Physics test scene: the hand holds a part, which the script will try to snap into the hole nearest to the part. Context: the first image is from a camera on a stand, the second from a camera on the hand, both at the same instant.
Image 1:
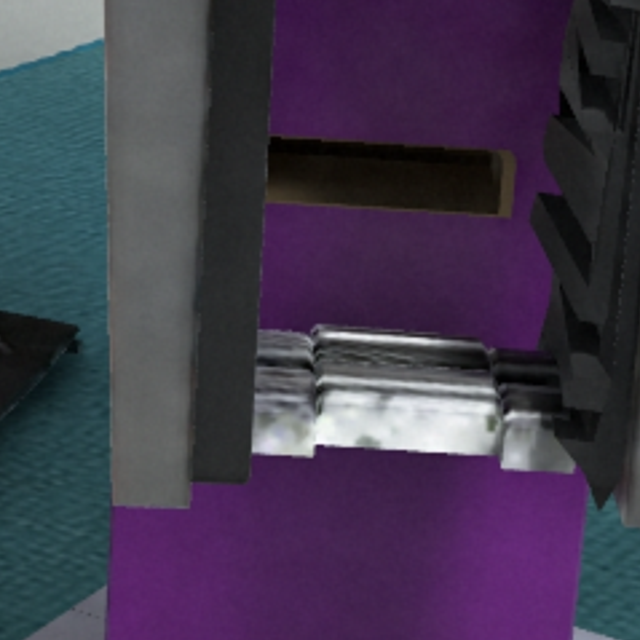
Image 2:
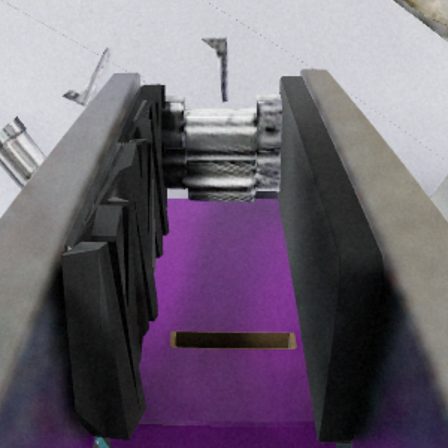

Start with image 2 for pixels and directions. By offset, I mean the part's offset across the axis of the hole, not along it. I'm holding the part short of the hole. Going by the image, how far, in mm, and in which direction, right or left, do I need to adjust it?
2.1 mm, right

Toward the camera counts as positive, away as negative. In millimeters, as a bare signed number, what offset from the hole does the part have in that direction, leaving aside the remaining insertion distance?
-1.9

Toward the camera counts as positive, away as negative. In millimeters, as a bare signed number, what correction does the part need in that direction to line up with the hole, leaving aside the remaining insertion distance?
1.9

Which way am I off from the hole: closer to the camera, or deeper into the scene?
Deeper into the scene.

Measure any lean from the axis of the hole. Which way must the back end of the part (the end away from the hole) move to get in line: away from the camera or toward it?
Away from the camera

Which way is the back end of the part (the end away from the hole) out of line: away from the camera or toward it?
Toward it
